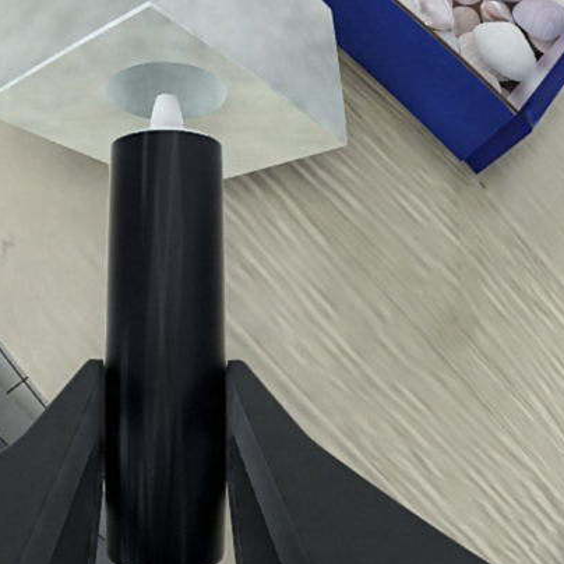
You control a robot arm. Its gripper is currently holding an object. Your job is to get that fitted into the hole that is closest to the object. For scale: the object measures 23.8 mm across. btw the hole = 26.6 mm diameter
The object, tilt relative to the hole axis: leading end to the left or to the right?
left

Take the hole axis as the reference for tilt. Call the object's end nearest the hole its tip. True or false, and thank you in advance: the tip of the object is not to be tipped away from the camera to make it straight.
False
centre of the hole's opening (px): [166, 94]
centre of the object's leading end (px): [166, 98]
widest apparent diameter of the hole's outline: 120 px
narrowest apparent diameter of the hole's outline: 59 px
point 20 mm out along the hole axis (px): [163, 179]
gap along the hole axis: 1 mm
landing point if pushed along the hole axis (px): [166, 93]
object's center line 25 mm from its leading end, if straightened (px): [162, 207]
